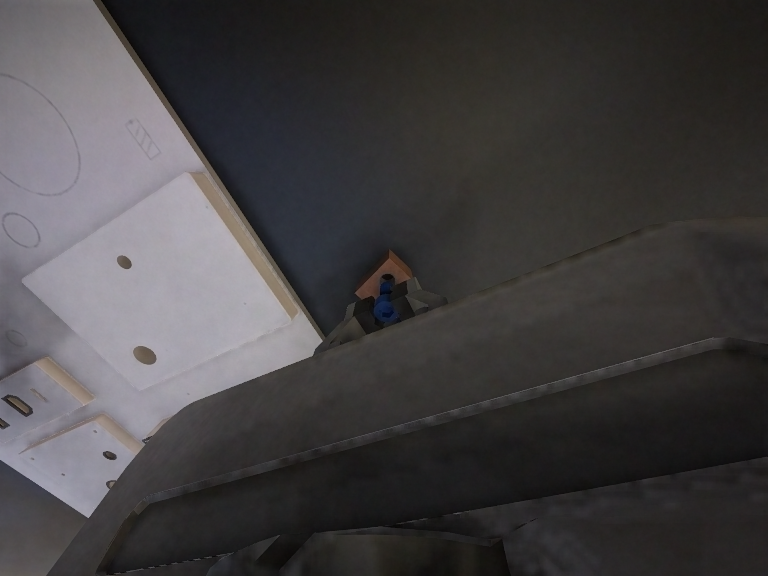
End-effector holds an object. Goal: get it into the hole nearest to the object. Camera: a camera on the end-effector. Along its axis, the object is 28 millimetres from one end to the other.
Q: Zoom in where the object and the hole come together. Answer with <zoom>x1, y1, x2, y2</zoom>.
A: <zoom>350, 250, 450, 350</zoom>
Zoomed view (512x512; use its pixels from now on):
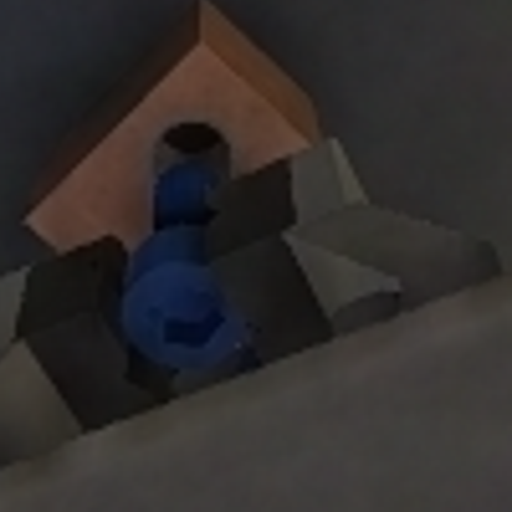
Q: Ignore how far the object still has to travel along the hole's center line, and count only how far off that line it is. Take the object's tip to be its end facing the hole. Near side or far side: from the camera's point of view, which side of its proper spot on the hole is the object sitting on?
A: Far side
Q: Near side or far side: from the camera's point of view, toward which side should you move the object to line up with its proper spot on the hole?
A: Near side
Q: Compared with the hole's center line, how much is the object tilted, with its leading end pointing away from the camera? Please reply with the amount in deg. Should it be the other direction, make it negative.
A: -6
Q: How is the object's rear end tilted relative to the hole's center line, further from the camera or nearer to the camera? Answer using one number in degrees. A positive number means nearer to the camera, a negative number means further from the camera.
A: -6
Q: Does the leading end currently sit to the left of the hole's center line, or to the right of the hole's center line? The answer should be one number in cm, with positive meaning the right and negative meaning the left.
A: 0.0
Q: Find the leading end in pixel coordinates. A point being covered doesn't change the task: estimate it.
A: [189, 191]
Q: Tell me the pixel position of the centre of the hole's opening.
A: [190, 161]
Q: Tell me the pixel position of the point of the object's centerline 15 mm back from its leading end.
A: [185, 254]
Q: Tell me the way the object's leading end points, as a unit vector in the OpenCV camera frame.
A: [0.04, -0.46, 0.89]
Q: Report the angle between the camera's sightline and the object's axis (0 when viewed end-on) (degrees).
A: 27°
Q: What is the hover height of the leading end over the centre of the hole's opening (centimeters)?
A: 0.2 cm
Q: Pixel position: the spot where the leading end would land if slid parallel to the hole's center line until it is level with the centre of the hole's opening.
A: [189, 186]
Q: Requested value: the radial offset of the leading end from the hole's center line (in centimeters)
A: 0.3 cm
